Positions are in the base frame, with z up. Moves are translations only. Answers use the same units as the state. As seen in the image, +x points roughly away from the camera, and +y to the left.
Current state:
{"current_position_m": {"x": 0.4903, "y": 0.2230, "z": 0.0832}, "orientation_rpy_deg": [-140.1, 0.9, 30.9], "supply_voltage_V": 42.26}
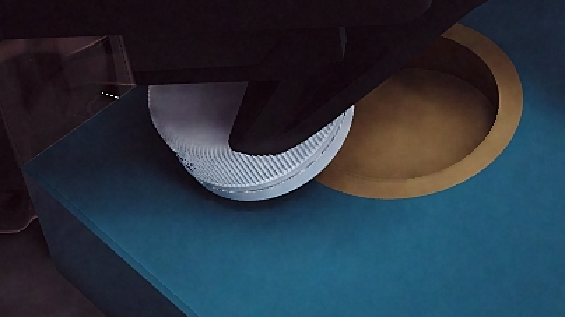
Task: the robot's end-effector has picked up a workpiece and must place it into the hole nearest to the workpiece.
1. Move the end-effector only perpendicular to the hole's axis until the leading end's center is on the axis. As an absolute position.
{"x": 0.4980, "y": 0.2020, "z": 0.0832}

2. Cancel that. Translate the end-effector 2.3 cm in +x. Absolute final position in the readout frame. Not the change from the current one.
{"x": 0.5133, "y": 0.2230, "z": 0.0832}
